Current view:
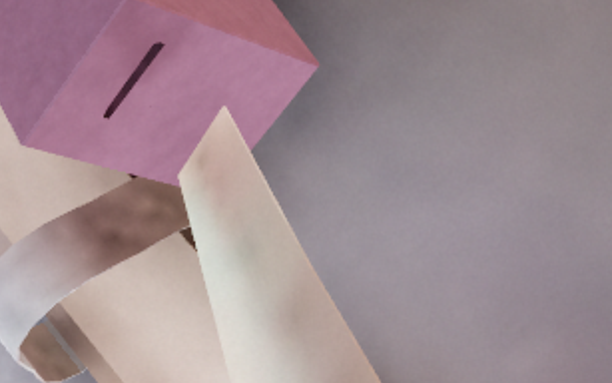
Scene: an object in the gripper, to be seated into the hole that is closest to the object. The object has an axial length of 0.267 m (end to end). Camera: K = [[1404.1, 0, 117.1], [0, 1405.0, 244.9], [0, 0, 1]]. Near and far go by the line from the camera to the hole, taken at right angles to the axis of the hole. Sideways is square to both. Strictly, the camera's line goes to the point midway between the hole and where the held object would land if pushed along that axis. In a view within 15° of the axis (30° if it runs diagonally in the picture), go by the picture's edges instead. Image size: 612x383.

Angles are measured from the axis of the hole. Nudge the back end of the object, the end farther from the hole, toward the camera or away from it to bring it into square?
Away from it

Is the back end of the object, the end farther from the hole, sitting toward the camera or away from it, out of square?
Toward the camera

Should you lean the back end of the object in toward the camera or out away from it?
away

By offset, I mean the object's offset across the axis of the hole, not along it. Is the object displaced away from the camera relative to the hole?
Yes

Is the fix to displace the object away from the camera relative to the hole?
No

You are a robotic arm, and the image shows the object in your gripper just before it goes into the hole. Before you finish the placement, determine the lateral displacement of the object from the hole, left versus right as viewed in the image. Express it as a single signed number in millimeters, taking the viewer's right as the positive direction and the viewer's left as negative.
+4 mm

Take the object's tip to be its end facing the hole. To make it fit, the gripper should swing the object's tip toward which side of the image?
Left
